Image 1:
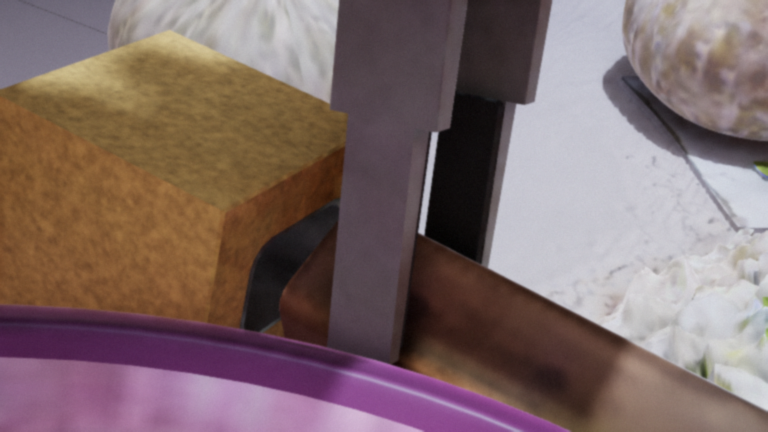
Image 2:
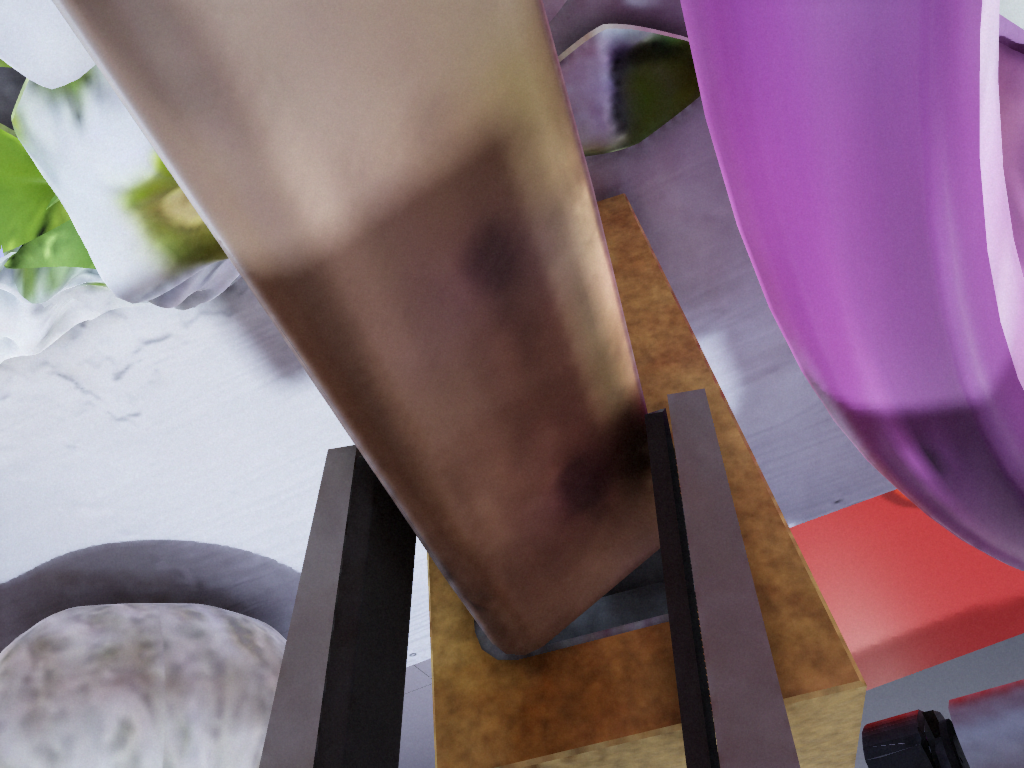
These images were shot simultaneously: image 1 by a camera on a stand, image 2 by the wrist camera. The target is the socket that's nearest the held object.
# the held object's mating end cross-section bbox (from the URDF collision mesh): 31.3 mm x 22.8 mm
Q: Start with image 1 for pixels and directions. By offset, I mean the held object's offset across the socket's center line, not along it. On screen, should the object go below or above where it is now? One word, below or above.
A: below

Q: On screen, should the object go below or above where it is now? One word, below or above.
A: below

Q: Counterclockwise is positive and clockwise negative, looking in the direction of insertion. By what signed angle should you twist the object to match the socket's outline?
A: -27°

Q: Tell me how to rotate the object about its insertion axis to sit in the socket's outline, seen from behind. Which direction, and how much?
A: Clockwise, 27 degrees

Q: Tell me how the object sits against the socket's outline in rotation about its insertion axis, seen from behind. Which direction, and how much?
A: Counterclockwise, 27 degrees

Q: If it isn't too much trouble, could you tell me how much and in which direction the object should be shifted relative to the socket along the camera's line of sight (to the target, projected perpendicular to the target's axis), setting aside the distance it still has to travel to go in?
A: 1.8 mm toward the camera

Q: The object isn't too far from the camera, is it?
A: Yes, it is.

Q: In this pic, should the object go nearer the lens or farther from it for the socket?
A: Nearer
